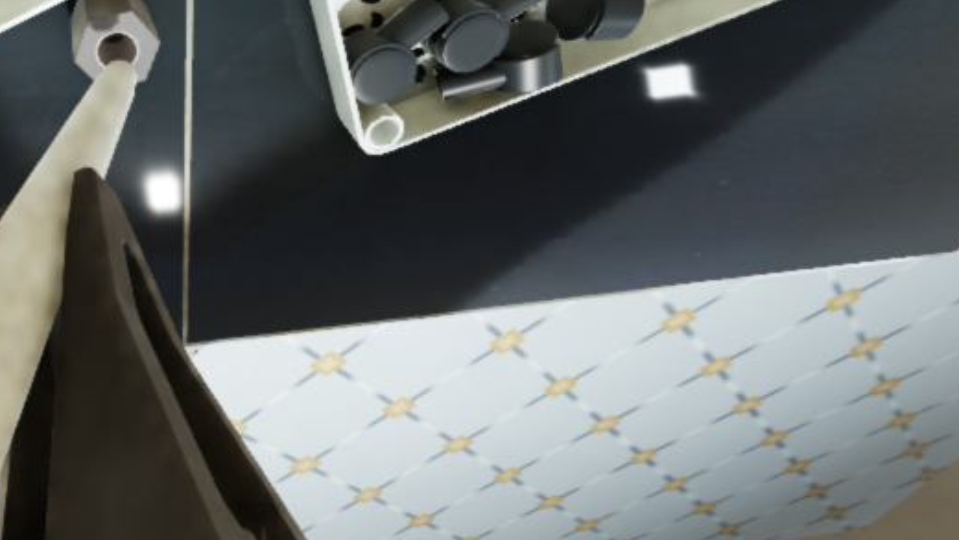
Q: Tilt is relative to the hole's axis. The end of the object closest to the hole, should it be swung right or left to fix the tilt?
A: It should be swung left.

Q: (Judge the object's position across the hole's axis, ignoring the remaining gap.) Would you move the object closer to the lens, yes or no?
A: Yes

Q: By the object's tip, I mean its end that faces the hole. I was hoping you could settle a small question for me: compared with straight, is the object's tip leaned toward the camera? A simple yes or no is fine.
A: No

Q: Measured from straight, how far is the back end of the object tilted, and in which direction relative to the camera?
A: 14°, toward the camera

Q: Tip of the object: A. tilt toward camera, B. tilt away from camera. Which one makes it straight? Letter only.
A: A
